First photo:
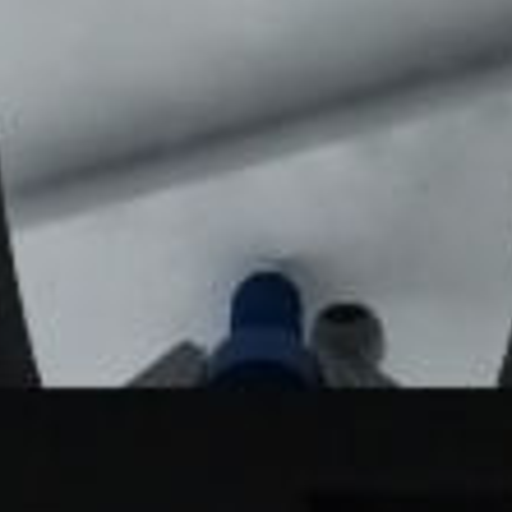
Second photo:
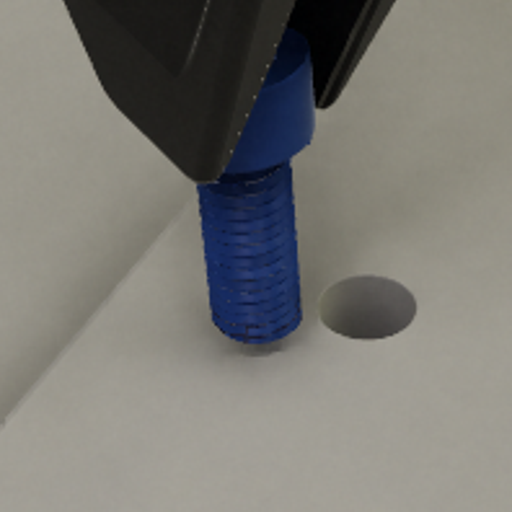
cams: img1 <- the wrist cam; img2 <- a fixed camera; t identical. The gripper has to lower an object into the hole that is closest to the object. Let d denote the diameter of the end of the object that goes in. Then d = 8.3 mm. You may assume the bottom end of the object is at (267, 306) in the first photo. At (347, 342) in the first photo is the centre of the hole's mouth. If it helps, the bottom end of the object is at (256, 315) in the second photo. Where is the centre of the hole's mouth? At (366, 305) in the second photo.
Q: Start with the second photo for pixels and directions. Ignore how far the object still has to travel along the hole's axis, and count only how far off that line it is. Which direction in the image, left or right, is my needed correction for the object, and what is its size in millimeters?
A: Right, 10.0 mm
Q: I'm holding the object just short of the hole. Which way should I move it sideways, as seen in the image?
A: Right.
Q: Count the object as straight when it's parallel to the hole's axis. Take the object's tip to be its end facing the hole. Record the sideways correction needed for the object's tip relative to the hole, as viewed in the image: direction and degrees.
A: Left, 3°
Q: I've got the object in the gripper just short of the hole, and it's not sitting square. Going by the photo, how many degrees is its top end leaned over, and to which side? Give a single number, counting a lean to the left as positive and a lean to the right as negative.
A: 3°
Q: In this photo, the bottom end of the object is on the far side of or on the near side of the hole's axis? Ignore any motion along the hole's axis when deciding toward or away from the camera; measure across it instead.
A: Near side
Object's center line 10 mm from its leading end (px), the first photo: (264, 344)
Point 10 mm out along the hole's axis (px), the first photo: (350, 388)
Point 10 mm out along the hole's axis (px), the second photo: (367, 220)
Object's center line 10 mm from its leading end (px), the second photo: (247, 227)
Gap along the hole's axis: 0.21 cm
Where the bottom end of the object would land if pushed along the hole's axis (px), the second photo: (257, 332)
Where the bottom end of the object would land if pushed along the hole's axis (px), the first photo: (267, 298)
